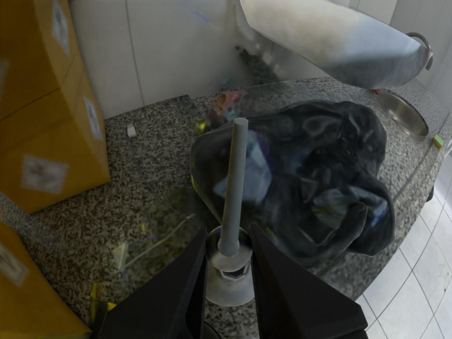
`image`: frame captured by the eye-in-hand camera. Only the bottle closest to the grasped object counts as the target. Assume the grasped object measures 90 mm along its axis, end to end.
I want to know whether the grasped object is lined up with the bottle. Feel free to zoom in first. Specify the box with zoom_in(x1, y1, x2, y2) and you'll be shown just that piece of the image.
zoom_in(170, 180, 290, 300)
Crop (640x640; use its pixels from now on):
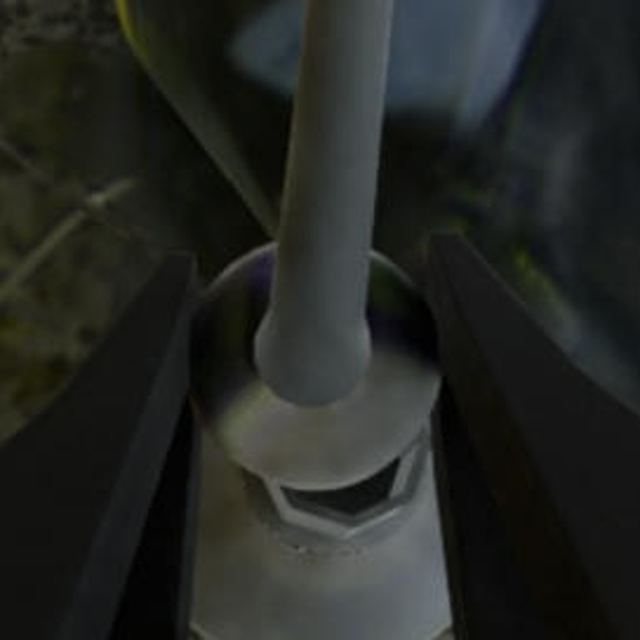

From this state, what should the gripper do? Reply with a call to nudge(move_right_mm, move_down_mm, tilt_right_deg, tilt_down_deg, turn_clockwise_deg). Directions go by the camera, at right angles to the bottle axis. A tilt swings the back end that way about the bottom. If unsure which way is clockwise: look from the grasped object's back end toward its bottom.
nudge(4.4, 6.3, 5, -7, 0)

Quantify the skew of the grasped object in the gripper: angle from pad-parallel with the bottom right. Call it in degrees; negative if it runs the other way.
+1
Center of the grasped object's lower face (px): [315, 381]
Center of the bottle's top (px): [348, 446]
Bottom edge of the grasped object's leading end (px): [315, 490]
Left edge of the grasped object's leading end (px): [203, 379]
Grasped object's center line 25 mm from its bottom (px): [312, 350]
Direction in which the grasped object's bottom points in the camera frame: [0.02, 0.50, 0.87]

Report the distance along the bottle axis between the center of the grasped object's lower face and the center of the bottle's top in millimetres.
Can't tell exactly from nearly end-on: roughly 0 to 10 mm. A side view would settle it.
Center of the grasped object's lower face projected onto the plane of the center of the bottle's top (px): [310, 394]
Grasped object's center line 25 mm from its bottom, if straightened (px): [337, 318]
